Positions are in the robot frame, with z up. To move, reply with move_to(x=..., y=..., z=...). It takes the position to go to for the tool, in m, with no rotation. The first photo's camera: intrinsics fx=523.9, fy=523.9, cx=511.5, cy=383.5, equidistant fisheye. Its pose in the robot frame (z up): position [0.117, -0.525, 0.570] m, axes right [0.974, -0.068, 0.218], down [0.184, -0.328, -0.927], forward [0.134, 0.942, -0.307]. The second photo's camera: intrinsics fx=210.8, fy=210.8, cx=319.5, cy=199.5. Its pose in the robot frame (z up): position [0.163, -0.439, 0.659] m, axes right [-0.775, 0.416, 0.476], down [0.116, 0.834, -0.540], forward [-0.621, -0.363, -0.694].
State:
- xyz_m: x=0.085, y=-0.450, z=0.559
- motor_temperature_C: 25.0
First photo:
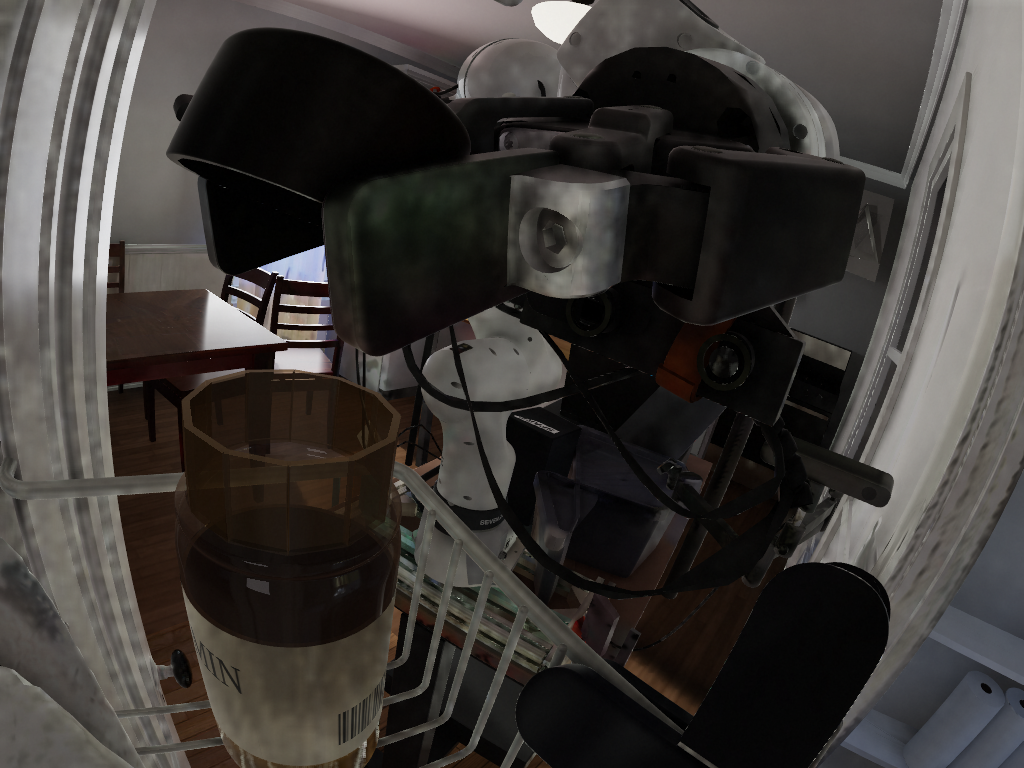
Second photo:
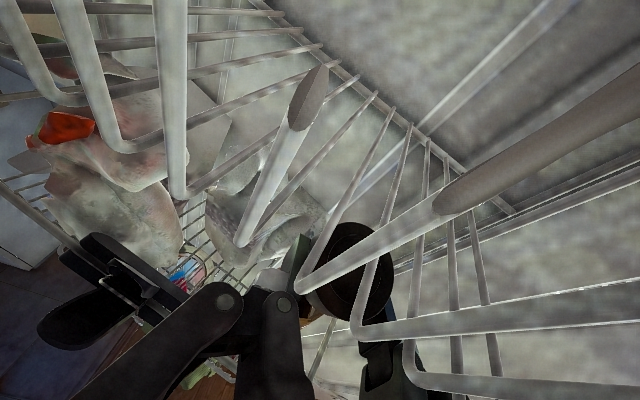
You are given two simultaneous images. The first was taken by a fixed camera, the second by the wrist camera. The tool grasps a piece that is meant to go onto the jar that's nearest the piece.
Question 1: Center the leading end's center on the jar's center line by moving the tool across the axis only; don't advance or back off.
move_to(x=0.089, y=-0.450, z=0.559)
